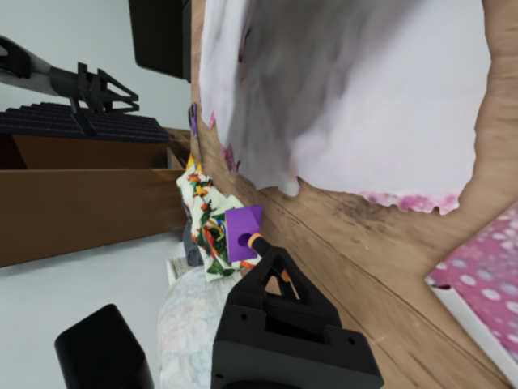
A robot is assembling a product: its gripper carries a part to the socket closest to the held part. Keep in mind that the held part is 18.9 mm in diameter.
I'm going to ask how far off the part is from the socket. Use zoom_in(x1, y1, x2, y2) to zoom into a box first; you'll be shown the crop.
zoom_in(230, 190, 330, 290)
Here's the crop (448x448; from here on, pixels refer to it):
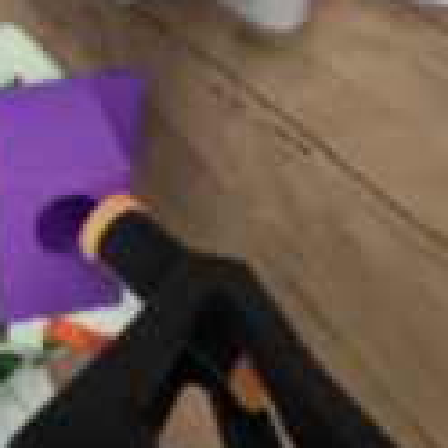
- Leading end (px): [107, 223]
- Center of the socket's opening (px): [70, 225]
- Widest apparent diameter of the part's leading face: 73 px
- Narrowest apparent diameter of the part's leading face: 37 px
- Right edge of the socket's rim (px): [104, 212]
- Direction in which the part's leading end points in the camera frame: [-0.67, -0.39, 0.63]
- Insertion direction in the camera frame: [-0.26, -0.35, 0.90]
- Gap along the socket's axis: 5.6 mm
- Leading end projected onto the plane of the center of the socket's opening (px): [102, 211]
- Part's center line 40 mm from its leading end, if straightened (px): [149, 336]
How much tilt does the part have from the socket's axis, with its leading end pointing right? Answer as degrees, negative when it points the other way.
-24
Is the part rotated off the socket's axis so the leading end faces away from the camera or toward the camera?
Toward
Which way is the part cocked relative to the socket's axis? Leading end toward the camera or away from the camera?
Toward
